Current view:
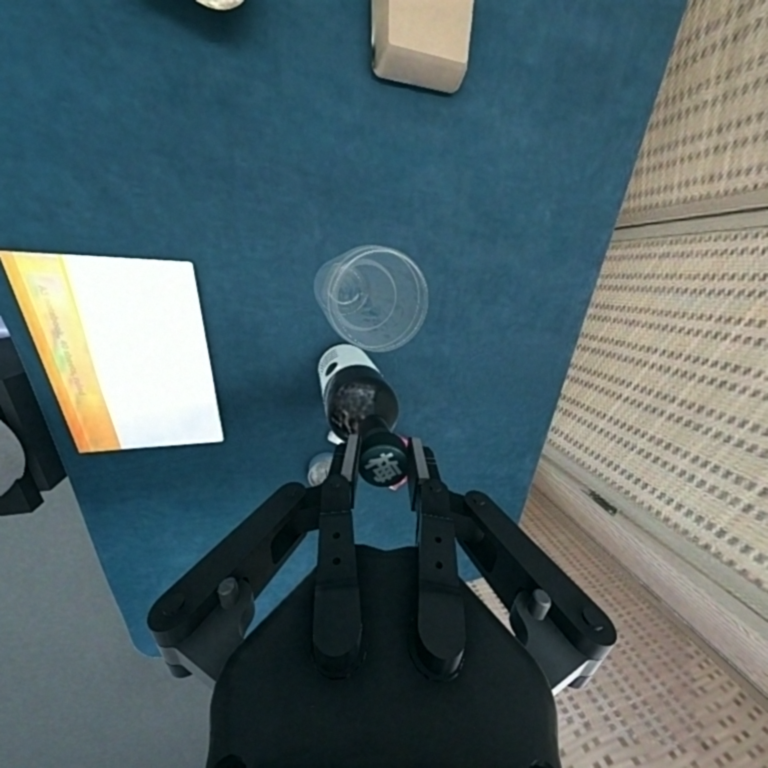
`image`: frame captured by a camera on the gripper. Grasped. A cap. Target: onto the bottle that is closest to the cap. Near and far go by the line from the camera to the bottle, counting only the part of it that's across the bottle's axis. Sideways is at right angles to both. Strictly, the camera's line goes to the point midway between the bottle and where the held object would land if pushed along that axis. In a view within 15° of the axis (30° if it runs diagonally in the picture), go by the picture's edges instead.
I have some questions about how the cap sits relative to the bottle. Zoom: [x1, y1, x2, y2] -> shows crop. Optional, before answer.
[320, 370, 450, 500]
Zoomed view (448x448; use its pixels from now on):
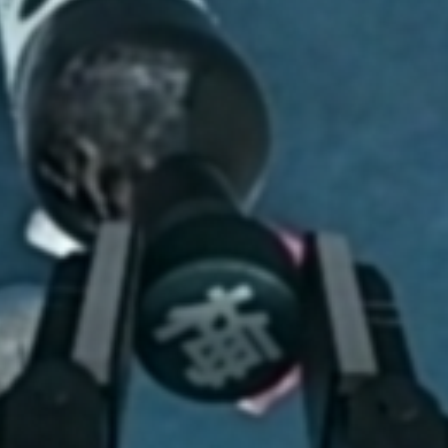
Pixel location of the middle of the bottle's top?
[198, 247]
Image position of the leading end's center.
[218, 283]
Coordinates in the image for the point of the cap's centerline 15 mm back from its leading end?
[219, 337]
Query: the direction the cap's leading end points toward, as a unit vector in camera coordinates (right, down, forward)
[-0.01, -0.36, 0.93]
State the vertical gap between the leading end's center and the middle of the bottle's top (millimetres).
28.0 mm
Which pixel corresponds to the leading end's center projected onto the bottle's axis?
[235, 330]
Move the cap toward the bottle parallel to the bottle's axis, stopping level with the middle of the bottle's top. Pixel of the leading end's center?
[182, 204]
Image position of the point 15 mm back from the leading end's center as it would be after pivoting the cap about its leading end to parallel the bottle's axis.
[242, 335]
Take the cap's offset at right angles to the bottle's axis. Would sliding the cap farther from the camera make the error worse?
No
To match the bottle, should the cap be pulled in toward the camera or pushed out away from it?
Pushed out
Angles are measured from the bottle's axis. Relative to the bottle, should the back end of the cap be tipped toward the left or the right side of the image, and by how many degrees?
Toward the right side, 14.0 degrees
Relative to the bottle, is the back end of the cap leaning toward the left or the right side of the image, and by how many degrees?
Toward the left side, 14.0 degrees
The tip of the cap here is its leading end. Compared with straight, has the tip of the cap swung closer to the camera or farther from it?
farther
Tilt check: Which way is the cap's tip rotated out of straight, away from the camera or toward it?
The tip is rotated 5.6° away from the camera.
